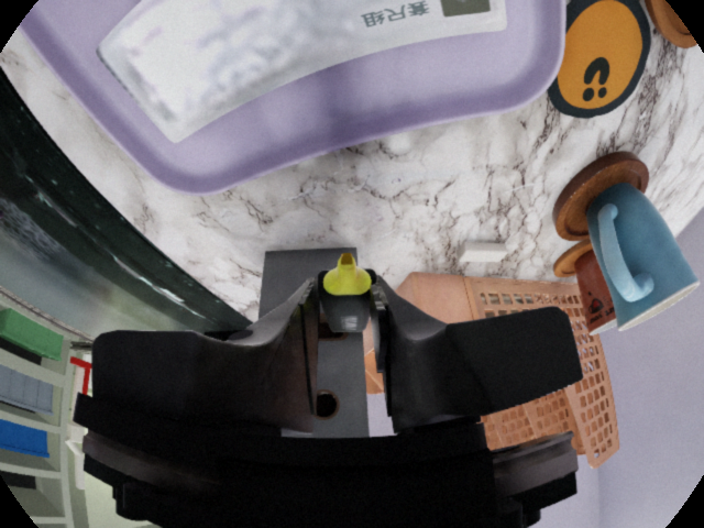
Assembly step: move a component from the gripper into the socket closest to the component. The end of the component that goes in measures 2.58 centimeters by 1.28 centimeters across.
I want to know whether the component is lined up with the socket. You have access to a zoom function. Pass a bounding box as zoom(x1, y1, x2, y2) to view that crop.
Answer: zoom(270, 220, 440, 390)
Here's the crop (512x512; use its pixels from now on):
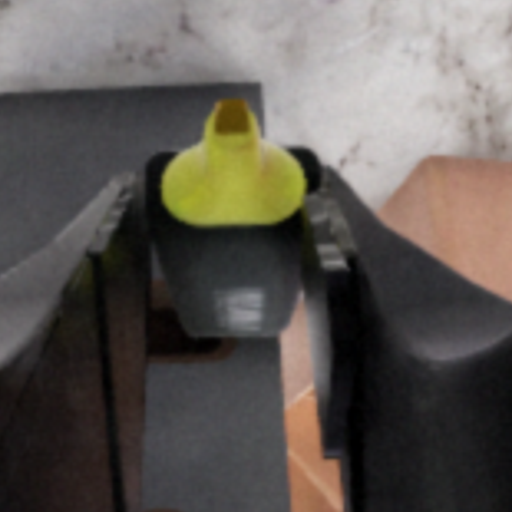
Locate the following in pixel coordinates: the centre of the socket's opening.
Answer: (157, 321)
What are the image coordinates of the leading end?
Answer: (235, 312)
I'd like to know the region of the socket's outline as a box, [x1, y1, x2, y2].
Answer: [92, 284, 222, 357]
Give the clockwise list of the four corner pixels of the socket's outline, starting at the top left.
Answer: (94, 288), (220, 284), (222, 353), (92, 357)
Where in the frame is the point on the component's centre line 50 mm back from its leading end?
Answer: (234, 239)
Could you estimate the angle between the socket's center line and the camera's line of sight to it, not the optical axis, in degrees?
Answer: 18.8°
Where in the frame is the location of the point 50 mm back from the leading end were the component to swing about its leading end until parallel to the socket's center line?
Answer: (233, 225)
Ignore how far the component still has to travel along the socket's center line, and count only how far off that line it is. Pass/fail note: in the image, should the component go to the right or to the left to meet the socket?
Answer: To the left
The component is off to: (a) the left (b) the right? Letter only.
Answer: b
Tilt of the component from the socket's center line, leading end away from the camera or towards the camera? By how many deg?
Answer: Away, 3.2°
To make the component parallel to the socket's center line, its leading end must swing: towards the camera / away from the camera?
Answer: Towards
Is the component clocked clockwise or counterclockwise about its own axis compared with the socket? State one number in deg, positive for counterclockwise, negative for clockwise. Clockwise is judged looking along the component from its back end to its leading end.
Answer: -0.5
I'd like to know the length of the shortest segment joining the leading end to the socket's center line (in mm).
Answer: 18.6 mm
